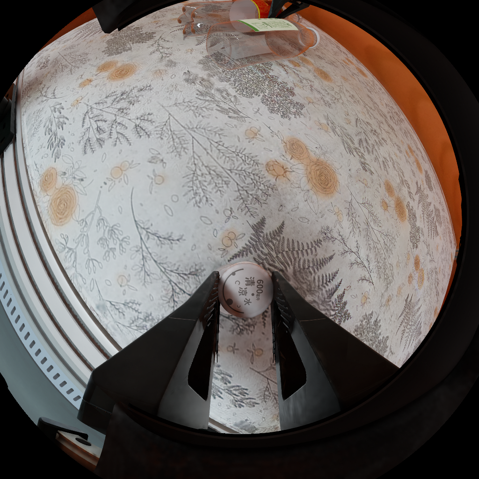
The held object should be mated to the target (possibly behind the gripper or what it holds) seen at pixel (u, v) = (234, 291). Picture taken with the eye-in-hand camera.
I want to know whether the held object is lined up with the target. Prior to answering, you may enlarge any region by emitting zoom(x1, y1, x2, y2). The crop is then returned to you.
zoom(160, 190, 310, 340)
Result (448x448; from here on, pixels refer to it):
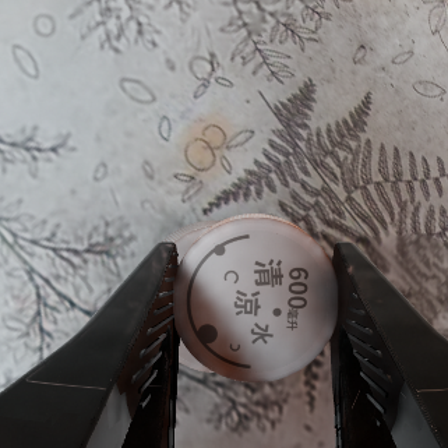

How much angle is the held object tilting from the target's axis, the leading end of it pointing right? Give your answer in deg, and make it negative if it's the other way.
14

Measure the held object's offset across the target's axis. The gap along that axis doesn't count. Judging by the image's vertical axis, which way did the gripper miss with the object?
Up
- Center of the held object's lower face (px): [254, 289]
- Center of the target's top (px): [222, 301]
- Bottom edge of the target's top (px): [222, 374]
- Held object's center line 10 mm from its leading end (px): [255, 297]
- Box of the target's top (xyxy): [146, 226, 294, 373]
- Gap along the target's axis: 33.9 mm
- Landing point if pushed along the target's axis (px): [218, 267]
